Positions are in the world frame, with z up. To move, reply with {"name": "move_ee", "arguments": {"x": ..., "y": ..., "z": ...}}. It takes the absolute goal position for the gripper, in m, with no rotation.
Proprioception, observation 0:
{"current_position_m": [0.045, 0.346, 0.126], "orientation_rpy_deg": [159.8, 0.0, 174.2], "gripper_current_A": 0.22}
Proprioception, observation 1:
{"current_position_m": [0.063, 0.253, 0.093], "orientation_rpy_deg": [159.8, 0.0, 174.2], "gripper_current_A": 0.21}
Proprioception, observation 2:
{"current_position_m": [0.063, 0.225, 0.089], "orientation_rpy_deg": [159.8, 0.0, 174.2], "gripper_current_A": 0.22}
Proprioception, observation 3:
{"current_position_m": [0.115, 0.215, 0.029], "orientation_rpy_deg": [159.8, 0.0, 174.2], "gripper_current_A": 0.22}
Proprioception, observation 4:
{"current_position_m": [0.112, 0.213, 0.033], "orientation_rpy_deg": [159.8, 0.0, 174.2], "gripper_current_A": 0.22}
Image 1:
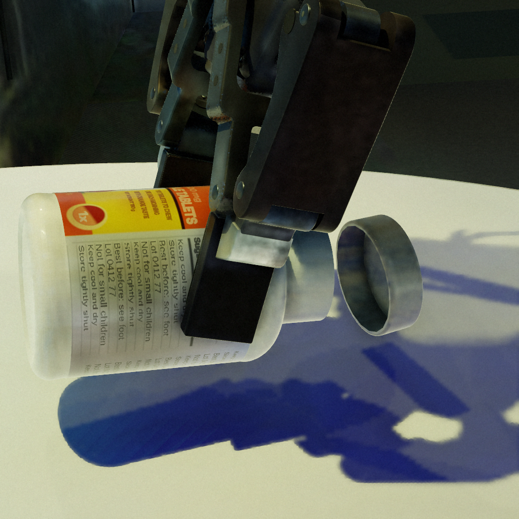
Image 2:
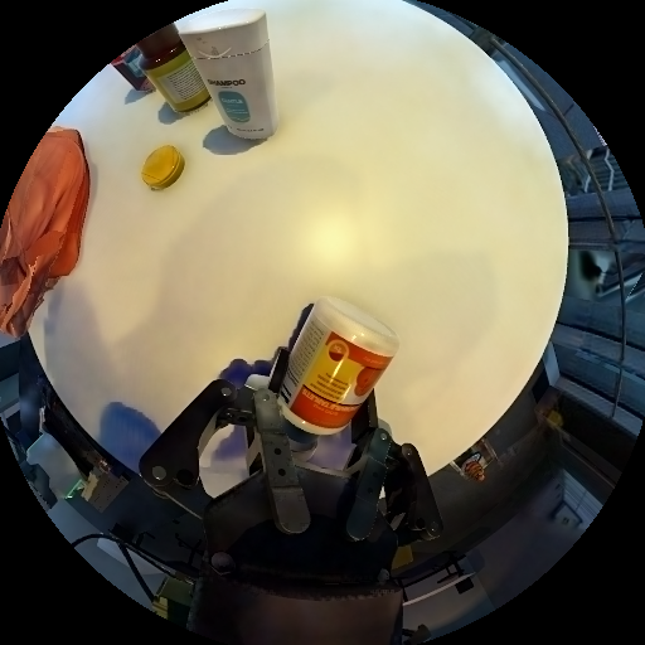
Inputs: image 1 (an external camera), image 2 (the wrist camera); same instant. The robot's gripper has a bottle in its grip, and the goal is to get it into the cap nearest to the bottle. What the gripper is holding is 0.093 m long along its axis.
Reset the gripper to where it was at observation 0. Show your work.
Now at [0.112, 0.213, 0.033]
Move by [-0.067, 0.133, 0.093]
x: 0.112 - 0.067 = 0.045
y: 0.213 + 0.133 = 0.346
z: 0.033 + 0.093 = 0.126
Answer: {"name": "move_ee", "arguments": {"x": 0.045, "y": 0.346, "z": 0.126}}
